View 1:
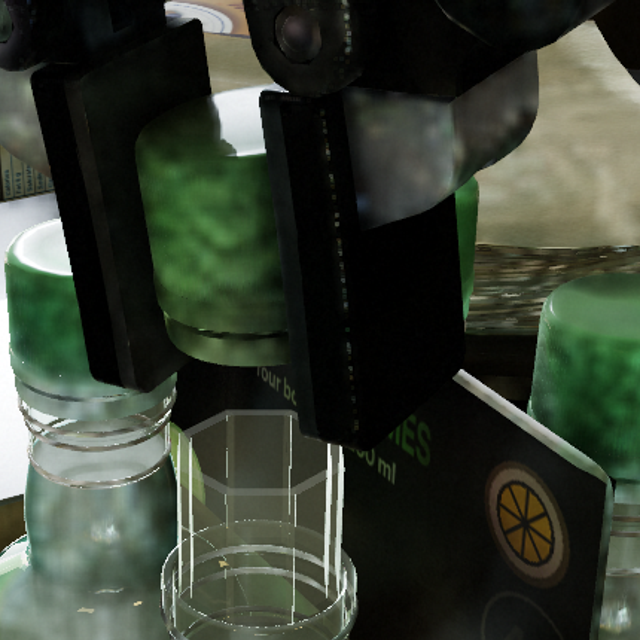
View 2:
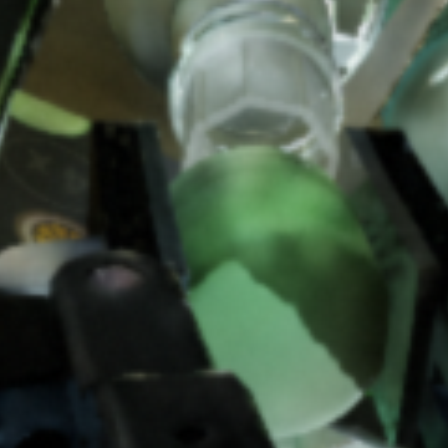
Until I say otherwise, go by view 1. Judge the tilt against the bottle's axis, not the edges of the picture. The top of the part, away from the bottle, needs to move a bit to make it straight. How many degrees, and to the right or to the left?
8° to the right

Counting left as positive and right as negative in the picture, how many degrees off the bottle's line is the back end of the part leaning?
8°

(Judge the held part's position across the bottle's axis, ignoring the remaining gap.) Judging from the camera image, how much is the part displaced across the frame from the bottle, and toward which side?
1.8 mm toward the right

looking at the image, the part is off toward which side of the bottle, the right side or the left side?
the right side

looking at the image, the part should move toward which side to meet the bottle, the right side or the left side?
the left side
